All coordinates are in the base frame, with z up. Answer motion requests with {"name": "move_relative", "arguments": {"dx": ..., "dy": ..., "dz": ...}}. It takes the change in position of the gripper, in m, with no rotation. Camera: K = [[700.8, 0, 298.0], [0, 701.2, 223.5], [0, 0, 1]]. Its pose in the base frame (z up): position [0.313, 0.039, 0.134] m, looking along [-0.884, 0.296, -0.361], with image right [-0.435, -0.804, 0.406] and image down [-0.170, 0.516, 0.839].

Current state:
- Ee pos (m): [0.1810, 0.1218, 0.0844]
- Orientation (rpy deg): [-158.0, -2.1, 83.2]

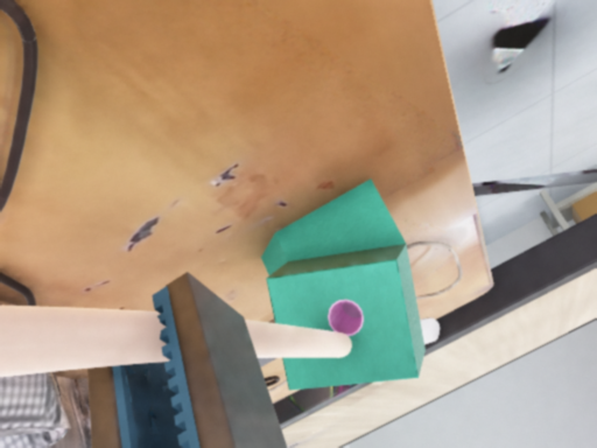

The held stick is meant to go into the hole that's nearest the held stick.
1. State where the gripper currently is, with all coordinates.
[0.1810, 0.1218, 0.0844]
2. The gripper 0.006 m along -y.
{"name": "move_relative", "arguments": {"dx": 0.0000, "dy": -0.0060, "dz": 0.0000}}
